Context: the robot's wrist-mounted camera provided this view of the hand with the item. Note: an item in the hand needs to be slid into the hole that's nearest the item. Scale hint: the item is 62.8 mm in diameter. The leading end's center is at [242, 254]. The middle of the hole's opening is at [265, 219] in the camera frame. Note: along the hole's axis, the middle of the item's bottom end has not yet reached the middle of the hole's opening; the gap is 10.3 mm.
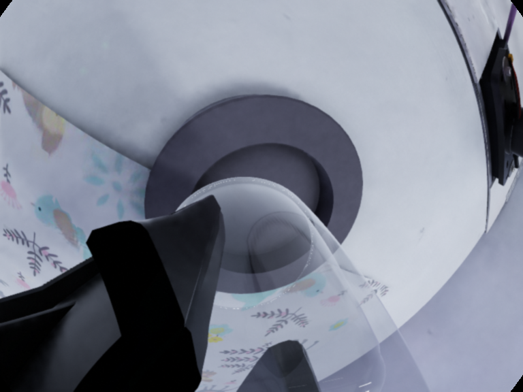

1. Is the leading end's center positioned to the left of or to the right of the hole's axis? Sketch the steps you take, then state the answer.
Leading end at [242, 254], hole at [265, 219]
Gap along the axis ≈ 10.3 mm
Pushed straight in, it lands at [238, 238]
Its miss has a component of 31.3 px left
Scale that way ≈ 2.32 px/mm
Offset = 31.3 / 2.32 = 13.5 mm
Final answer: Left

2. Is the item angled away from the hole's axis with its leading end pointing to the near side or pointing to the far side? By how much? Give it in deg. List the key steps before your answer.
If it were straight, the item would be seen about 43° from end-on
It's seen about 31° from end-on
Its tail end leans 43 - 31 = 12° to the near side, so its leading end points to the far side
Final answer: Far side, 12°

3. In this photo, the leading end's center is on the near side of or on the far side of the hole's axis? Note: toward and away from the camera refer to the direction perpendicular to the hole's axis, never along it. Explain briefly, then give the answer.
Leading end at [242, 254], hole at [265, 219]
Gap along the axis ≈ 10.3 mm
Pushed straight in, it lands at [238, 238]
Its miss has a component of 9.8 px to the far side
Scale that way ≈ 1.84 px/mm
Offset = 9.8 / 1.84 = 5.3 mm
Final answer: Far side

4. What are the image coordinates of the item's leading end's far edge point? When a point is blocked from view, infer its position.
[264, 305]

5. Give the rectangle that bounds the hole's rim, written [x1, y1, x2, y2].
[186, 142, 333, 273]

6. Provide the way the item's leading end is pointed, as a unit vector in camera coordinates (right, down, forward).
[-0.21, -0.26, 0.94]

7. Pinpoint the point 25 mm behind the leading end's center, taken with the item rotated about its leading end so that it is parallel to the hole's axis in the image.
[256, 304]

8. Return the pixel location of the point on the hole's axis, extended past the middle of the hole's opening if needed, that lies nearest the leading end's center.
[271, 233]

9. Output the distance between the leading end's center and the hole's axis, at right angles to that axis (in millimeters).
14.5 mm
